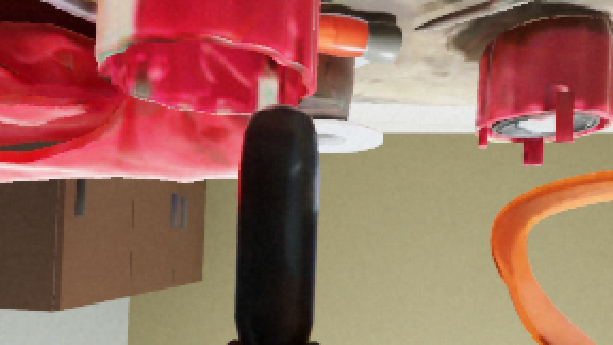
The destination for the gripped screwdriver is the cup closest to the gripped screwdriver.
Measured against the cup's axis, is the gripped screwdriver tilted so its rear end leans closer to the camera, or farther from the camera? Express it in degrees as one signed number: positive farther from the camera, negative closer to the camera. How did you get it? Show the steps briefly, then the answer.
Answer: If it were straight, the gripped screwdriver would be seen about 73° from end-on
It's seen about 73° from end-on
Its rear end leans 73 - 73 = 0°
Answer: 0
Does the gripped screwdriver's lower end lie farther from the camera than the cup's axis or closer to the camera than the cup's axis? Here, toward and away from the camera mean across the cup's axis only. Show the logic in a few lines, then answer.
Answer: Leading end at (281, 110), cup at (210, 84)
Gap along the axis ≈ 2.8 mm
Pushed straight in, it lands at (282, 99)
Its miss has a component of 9.2 px farther from the camera
Scale that way ≈ 1.36 px/mm
Offset = 9.2 / 1.36 = 6.8 mm
Answer: farther
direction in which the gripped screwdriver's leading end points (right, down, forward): [0.03, -1.00, 0.02]
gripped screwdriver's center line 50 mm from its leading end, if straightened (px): (274, 304)
